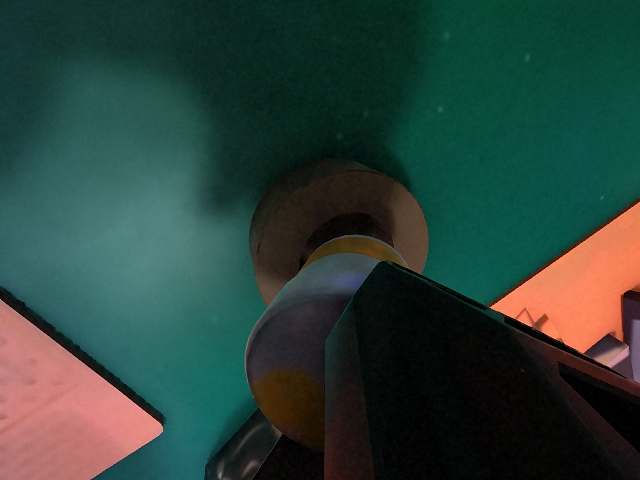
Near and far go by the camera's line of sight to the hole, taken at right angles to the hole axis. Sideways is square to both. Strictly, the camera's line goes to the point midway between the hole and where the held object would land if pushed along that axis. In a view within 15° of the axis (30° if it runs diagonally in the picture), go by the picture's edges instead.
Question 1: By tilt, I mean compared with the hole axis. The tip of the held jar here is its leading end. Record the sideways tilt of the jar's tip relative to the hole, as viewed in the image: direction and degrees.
Right, 19°

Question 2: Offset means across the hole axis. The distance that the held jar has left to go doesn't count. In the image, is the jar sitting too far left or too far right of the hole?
Left

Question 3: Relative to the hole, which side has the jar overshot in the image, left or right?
Left

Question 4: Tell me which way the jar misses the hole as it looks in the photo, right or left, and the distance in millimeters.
Left, 2.8 millimeters

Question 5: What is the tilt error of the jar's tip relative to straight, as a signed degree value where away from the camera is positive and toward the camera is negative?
+21°

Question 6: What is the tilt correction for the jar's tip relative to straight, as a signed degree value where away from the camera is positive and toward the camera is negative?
-21°

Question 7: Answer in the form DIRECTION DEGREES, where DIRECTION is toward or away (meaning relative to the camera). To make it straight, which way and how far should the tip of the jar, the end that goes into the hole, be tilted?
toward 21
